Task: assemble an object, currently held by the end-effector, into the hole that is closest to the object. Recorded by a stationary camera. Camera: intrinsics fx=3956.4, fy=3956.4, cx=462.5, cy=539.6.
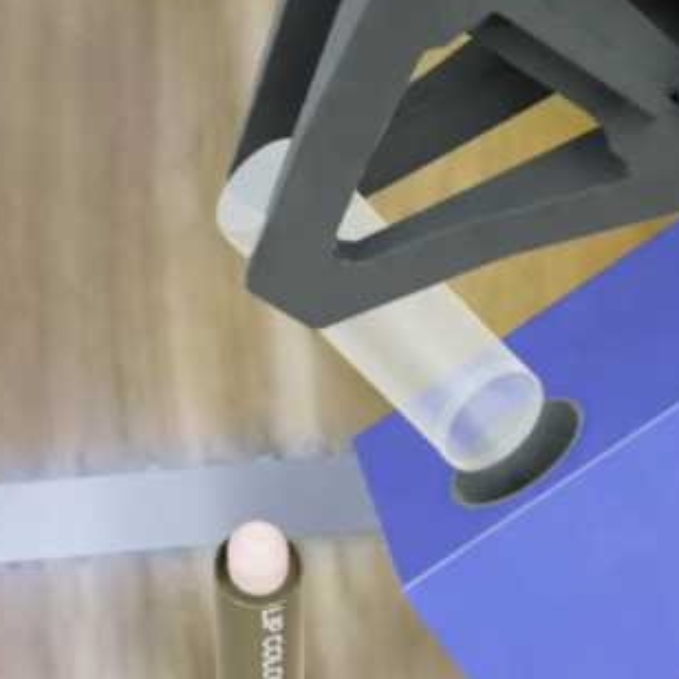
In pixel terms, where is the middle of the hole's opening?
(516, 451)

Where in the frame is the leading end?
(494, 421)

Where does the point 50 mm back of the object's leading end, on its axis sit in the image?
(299, 221)

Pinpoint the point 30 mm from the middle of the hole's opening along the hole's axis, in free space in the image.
(413, 311)

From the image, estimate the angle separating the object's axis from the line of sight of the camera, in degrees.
57°

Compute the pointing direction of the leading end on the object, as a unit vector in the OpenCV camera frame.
[0.59, 0.58, 0.56]

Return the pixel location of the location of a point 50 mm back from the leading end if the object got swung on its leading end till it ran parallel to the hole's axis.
(317, 179)

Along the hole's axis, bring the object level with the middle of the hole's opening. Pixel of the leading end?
(525, 464)

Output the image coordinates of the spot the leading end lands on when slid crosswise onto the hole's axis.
(485, 409)

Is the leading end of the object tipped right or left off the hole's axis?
right

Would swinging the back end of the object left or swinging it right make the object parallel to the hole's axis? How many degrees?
right, 7°

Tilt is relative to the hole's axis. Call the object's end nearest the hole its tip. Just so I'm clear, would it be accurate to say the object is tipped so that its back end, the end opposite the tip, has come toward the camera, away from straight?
Yes

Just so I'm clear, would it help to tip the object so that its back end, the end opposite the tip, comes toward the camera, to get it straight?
No

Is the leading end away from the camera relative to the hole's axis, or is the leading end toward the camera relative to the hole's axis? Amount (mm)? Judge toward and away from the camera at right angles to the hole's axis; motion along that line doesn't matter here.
toward, 5.7 mm
